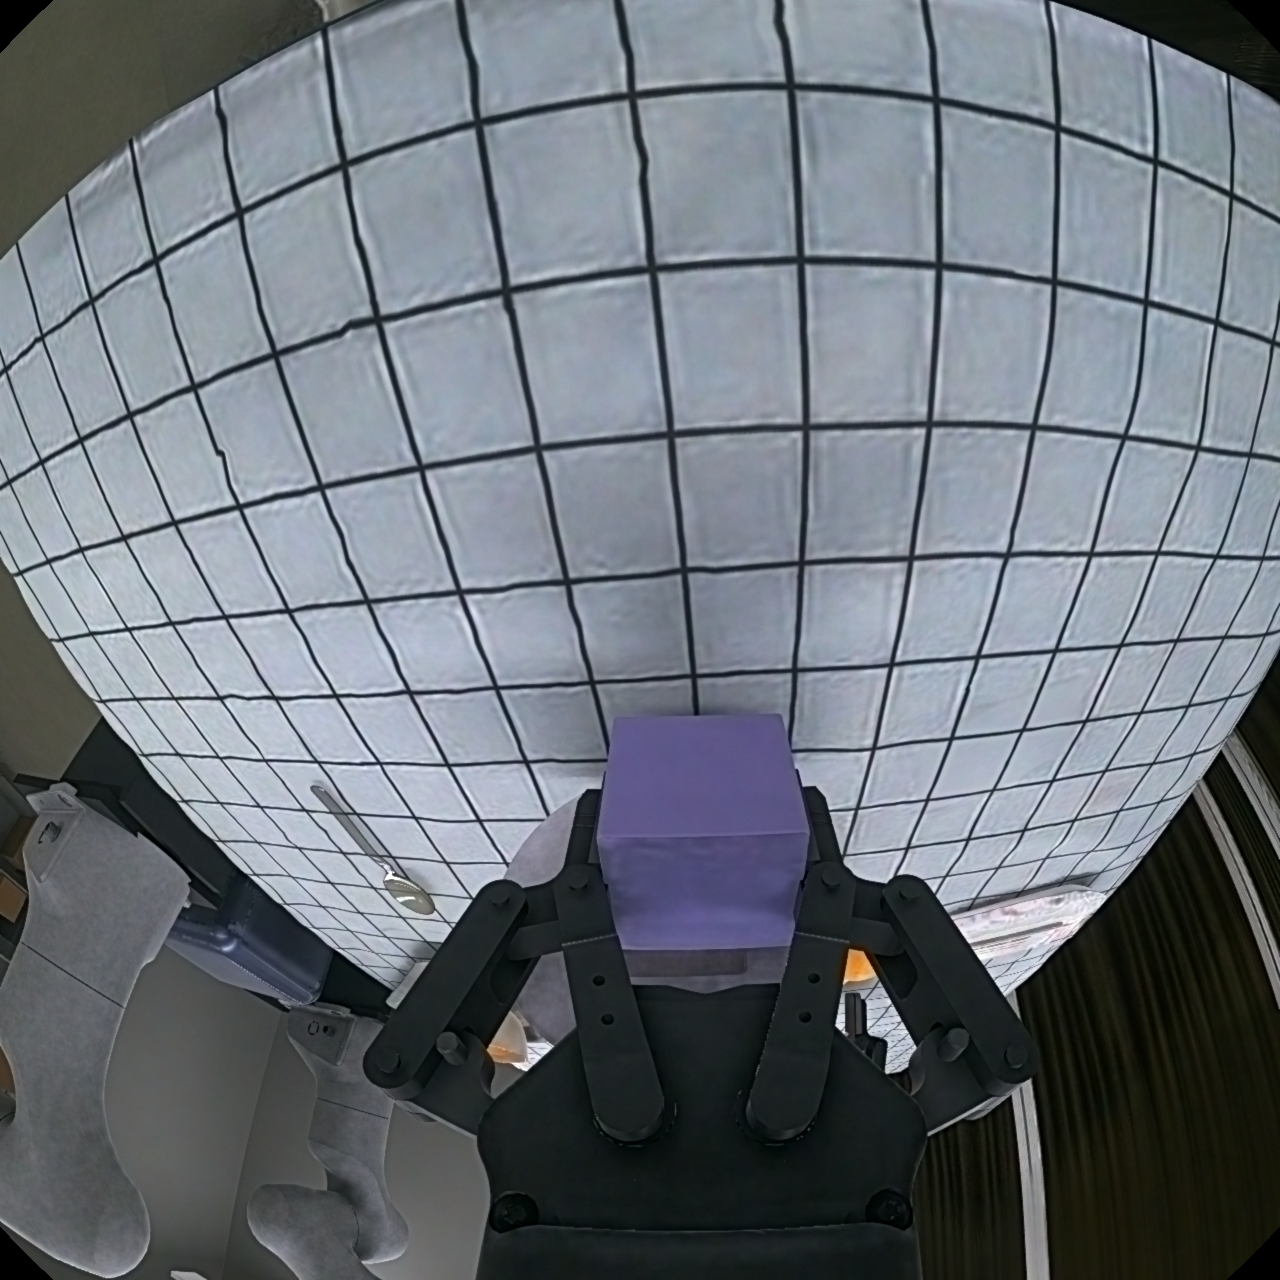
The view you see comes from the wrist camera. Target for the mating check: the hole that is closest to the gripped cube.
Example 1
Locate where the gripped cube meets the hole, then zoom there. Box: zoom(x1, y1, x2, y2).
zoom(490, 620, 930, 1060)
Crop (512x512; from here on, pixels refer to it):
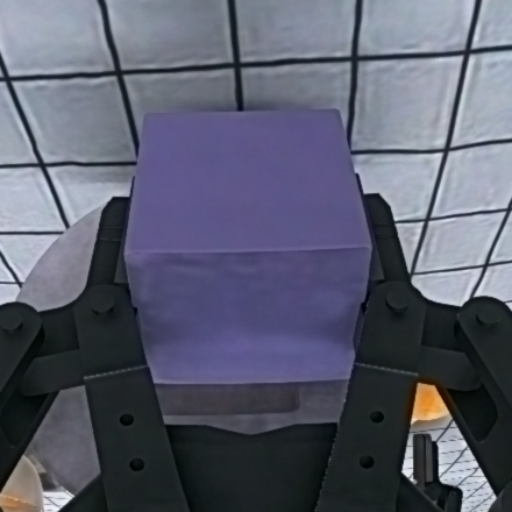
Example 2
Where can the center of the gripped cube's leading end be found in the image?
(247, 312)
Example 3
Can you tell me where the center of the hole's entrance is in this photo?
(200, 333)
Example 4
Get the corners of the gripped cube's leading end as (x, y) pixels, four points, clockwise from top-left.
(157, 250), (332, 246), (353, 380), (144, 385)
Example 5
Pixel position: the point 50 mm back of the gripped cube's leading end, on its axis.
(249, 170)
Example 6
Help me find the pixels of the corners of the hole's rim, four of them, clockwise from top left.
(115, 261), (290, 254), (299, 411), (99, 414)
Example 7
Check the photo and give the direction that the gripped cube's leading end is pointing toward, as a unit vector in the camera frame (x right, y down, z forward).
[0.06, 0.88, 0.47]
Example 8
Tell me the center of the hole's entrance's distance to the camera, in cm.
20.1 cm
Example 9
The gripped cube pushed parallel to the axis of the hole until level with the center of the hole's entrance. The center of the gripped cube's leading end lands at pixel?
(249, 331)
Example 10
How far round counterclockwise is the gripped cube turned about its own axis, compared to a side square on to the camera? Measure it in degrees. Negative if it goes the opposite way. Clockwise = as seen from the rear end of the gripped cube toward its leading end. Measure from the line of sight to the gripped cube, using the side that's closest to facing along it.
+2
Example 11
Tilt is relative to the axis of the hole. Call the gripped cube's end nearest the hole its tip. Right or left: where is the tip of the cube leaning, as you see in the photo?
left
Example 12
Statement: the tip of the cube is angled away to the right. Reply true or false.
false
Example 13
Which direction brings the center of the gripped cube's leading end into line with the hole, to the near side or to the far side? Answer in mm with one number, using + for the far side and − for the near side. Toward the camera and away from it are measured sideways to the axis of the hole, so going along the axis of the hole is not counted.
+2.1
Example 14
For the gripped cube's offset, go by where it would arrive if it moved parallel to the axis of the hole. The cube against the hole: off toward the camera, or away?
toward the camera
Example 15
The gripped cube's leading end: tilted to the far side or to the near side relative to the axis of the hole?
near side
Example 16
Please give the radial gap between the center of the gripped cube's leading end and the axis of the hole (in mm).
13.7 mm
